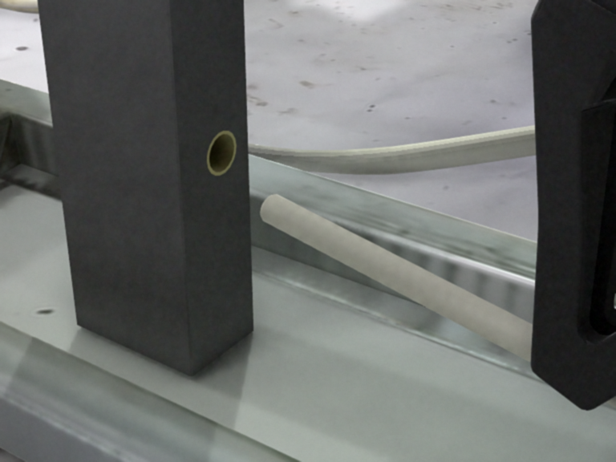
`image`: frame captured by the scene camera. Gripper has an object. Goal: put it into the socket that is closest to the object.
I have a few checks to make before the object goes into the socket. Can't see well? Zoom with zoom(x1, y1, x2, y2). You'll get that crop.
zoom(120, 50, 380, 310)
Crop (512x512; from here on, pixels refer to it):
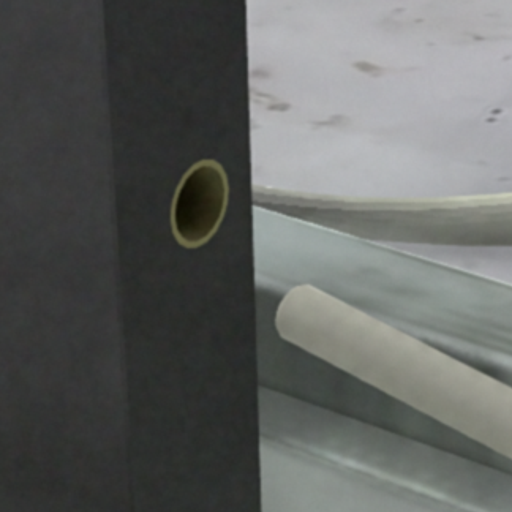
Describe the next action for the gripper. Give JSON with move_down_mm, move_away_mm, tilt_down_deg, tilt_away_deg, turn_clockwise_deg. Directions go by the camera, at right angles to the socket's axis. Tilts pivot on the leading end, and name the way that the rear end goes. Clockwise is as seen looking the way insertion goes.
{"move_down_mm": -8.8, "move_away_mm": -0.4, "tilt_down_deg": -8, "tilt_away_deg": 0, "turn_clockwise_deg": 0}
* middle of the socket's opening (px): [200, 203]
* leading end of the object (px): [292, 309]
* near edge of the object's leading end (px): [277, 305]
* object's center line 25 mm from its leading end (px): [457, 395]
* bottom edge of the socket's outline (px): [187, 241]
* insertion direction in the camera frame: [-0.82, -0.28, 0.51]
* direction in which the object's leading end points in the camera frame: [-0.77, -0.40, 0.49]
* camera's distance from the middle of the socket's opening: 27.3 cm
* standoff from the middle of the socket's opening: 17.6 mm
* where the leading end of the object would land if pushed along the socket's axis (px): [180, 271]
